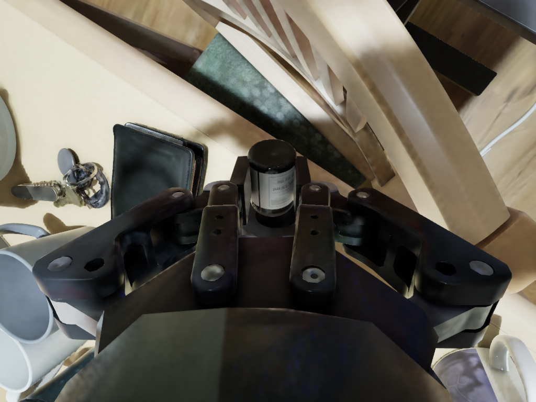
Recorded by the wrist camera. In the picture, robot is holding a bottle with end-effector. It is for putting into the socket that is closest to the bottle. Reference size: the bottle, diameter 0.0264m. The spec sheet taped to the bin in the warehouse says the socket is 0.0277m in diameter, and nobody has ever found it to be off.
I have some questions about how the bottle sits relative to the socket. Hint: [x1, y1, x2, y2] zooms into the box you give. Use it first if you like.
[210, 100, 360, 250]
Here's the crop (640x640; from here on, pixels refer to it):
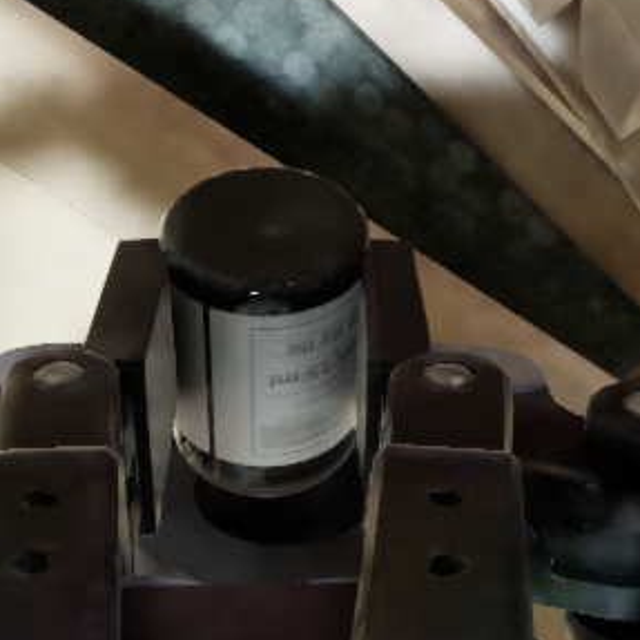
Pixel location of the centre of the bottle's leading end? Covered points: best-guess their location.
(265, 475)
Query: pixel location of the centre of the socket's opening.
(287, 486)
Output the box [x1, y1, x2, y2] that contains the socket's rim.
[193, 433, 380, 545]
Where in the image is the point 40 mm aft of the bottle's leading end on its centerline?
(263, 260)
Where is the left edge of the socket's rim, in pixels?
(193, 491)
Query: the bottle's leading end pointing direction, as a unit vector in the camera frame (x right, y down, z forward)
[0.01, 0.70, 0.72]
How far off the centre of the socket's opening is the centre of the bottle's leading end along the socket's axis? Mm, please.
2.4 mm
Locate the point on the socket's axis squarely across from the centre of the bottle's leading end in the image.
(286, 473)
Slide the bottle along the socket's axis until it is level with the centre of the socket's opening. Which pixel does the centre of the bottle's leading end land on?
(266, 488)
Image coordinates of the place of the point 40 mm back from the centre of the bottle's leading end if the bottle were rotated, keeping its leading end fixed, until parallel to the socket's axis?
(248, 226)
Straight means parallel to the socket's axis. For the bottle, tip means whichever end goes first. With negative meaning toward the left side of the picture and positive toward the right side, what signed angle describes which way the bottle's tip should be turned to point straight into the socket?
+2°
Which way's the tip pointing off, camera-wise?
Away from the camera.
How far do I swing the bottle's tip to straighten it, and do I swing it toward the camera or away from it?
12°, toward the camera
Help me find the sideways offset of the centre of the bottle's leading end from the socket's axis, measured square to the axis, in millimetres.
3.1 mm
